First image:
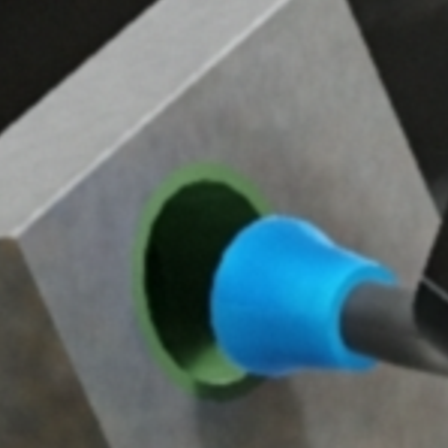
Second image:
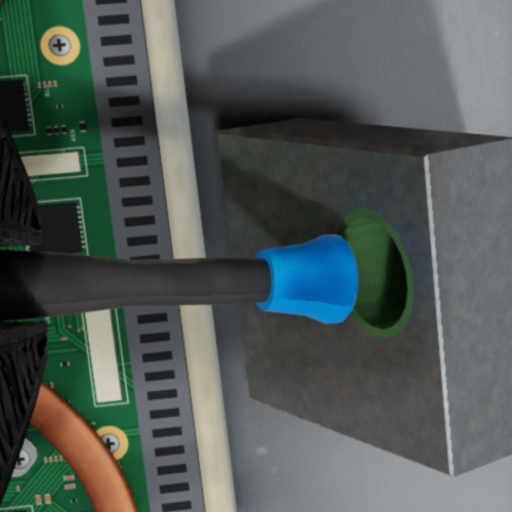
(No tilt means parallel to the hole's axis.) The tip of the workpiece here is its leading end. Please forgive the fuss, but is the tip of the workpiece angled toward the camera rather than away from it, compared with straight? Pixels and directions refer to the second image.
Yes
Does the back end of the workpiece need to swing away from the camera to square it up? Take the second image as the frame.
No
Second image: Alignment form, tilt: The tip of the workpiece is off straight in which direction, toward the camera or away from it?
The tip is off straight by 8° toward the camera.
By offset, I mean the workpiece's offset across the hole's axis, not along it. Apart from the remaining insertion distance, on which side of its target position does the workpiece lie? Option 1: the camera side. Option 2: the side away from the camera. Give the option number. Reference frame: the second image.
2
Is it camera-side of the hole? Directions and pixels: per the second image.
No.
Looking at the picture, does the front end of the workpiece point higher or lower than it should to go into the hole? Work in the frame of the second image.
lower
